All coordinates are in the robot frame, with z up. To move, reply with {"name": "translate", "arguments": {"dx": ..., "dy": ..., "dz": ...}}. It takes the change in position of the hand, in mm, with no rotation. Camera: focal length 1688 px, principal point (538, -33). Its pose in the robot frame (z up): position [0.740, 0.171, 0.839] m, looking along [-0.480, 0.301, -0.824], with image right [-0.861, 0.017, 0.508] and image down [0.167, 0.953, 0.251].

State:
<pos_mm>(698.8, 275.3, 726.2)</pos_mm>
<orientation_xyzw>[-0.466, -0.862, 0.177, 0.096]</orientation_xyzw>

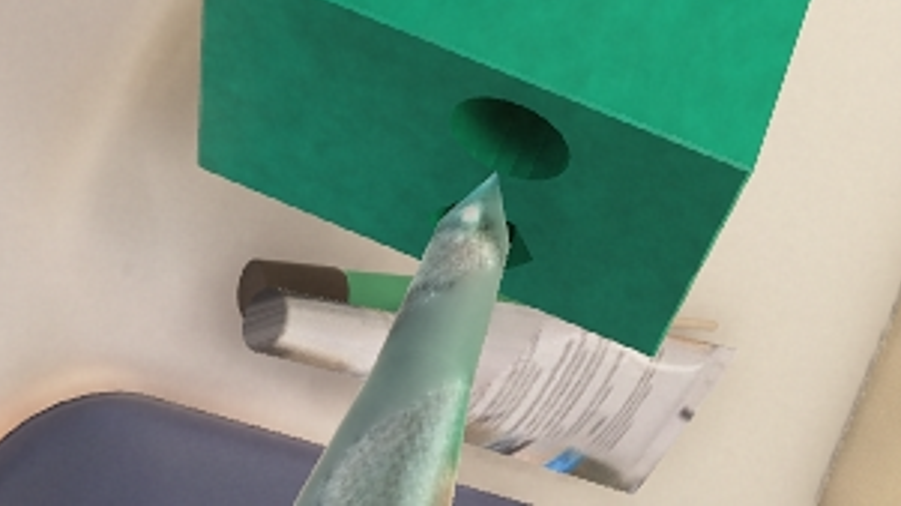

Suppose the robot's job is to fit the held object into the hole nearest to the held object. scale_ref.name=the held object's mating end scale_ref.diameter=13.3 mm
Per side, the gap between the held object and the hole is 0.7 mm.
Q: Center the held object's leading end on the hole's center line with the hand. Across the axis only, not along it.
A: {"name": "translate", "arguments": {"dx": -0.3, "dy": 4.1, "dz": -3.4}}
